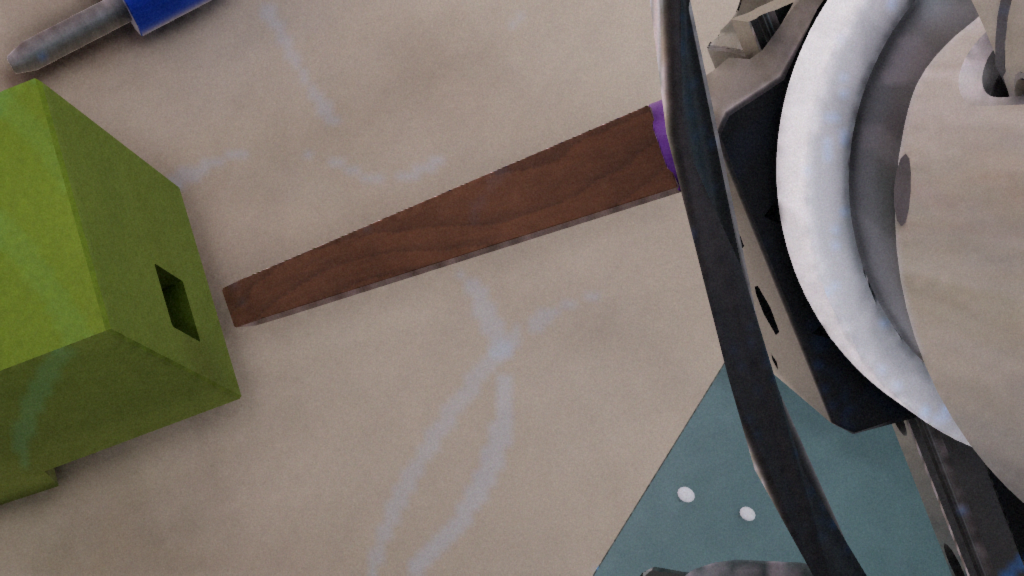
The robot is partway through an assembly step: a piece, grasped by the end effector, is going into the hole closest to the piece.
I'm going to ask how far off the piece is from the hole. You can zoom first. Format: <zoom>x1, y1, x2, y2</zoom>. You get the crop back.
<zoom>120, 80, 510, 470</zoom>
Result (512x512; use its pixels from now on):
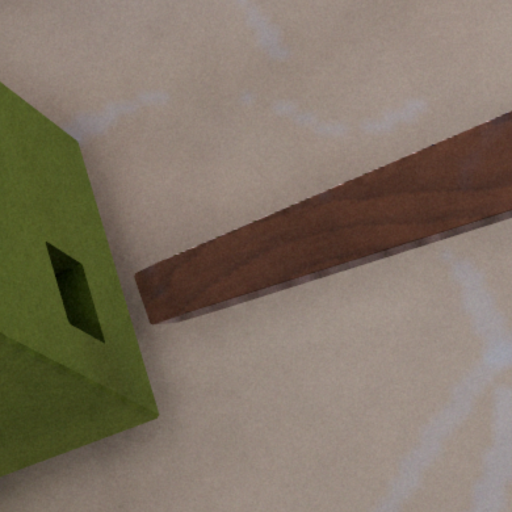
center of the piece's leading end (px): [154, 299]
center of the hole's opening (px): [75, 293]
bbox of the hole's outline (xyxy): [44, 240, 105, 344]
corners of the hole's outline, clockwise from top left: [44, 240], [82, 264], [105, 344], [68, 323]
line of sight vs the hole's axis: 75°
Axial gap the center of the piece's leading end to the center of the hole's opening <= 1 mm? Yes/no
no
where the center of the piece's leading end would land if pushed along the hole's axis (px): [79, 327]
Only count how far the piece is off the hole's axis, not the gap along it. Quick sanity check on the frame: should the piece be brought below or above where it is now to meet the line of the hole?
Above
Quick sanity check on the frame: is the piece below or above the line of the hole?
Below
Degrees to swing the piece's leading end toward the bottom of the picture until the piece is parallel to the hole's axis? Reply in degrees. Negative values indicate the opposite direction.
0
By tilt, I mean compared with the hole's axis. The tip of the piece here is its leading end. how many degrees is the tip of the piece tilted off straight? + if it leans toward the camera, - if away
-6°
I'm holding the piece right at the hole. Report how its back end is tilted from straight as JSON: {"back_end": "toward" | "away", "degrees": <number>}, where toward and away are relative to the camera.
{"back_end": "toward", "degrees": 6}
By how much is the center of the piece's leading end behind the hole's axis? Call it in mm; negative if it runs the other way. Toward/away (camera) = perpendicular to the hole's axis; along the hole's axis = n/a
-4.3
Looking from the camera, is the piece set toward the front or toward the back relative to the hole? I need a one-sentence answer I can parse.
It is set toward the front.
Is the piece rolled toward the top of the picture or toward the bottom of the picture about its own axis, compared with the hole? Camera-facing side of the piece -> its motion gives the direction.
down
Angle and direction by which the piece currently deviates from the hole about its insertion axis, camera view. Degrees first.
12° counterclockwise
